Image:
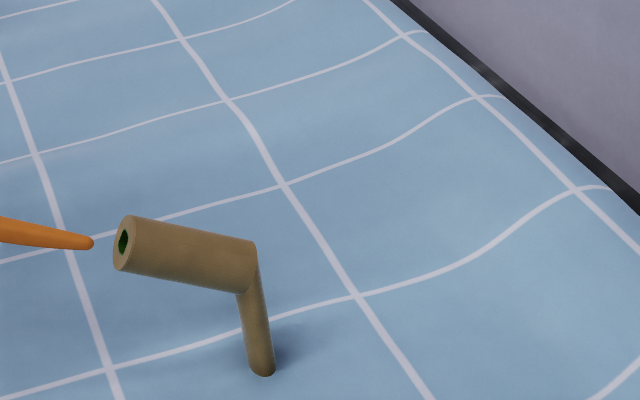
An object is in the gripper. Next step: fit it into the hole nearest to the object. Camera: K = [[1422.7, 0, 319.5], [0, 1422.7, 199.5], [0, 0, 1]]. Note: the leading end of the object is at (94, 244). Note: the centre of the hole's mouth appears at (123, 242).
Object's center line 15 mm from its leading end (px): (40, 235)
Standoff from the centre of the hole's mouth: 7.7 mm
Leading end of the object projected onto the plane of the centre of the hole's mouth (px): (120, 250)
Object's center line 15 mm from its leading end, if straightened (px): (42, 234)
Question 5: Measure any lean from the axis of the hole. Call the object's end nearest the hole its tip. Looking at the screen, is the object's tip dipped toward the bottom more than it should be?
No
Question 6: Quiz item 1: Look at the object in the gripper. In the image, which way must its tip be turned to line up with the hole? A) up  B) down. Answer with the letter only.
B
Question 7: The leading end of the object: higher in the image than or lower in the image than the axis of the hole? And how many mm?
2.3 mm lower
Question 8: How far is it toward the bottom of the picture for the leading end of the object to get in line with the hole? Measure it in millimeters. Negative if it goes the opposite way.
-2.3
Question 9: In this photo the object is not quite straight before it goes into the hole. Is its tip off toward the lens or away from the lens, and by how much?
Toward the lens, 12°
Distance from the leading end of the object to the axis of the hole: 2.6 mm
